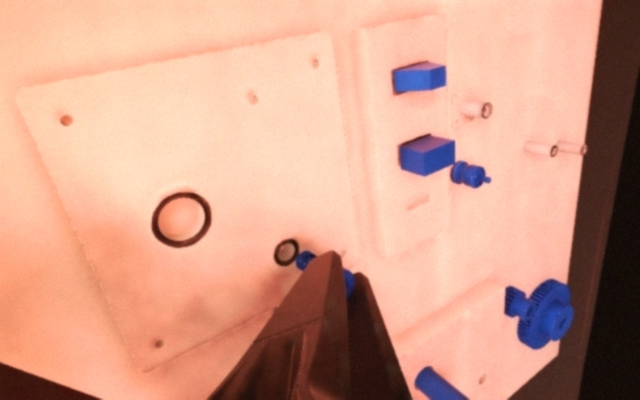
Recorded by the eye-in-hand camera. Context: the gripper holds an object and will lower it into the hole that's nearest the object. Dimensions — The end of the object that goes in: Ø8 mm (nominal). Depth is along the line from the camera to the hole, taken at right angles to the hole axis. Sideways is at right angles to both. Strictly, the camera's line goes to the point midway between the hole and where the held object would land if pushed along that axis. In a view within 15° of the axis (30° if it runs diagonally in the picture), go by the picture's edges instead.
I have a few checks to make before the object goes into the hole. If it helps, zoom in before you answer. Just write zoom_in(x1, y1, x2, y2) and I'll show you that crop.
zoom_in(260, 210, 360, 310)
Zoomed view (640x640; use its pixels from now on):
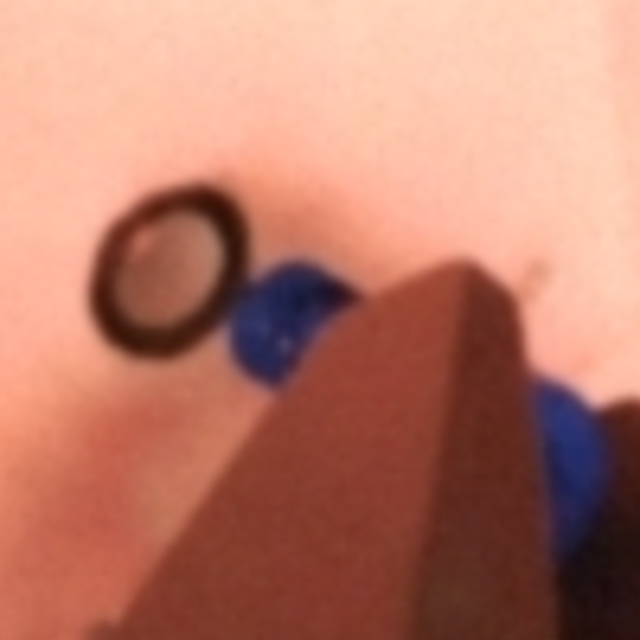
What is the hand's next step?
Tilt the object's rear end 6° away from the viewer, pivoting on its leading end. Shift the object 2.2 mm toward the bottom of the picture and 5.0 mm away from the viewer. Then push it straight in.
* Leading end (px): (284, 319)
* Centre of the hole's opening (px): (171, 272)
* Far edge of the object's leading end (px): (325, 352)
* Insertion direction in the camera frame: [-0.53, -0.28, 0.80]
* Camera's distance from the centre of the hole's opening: 18.2 cm
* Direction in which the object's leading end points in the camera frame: [-0.47, -0.21, 0.86]
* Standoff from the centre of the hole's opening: 18.8 mm
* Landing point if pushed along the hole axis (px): (146, 210)
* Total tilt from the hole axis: 6°
